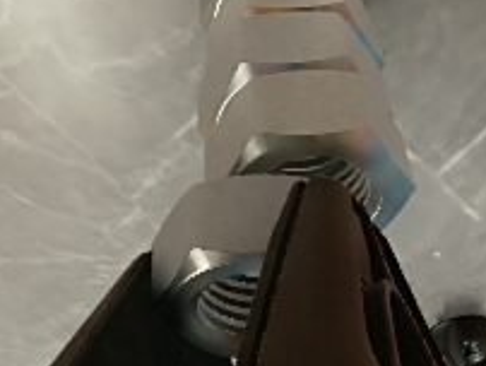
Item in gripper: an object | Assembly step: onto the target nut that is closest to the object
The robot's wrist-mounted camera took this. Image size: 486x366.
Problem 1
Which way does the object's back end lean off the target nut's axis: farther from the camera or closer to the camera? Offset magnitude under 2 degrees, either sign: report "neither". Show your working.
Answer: Leading end at [256, 234]
10 mm back along its center line: [260, 301]
If it were straight, that would be at [260, 300]
The difference has a component of 0.4 px farther from the camera
At about 4.75 px/mm, that's 0.4 / 4.75 = 0.1 mm
Its back end leans asin(0.1 / 10) = 1° that way, so its leading end points closer to the camera
=> neither
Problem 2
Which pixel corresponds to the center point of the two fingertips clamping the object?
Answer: [257, 251]
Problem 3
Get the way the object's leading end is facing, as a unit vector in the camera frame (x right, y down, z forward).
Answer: [-0.12, -0.59, 0.80]
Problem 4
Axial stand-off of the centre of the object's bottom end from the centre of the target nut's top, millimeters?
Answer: 1.3 mm
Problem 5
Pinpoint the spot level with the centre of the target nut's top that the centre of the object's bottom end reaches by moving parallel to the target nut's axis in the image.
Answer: [256, 226]
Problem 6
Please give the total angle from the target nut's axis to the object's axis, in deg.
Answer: 1
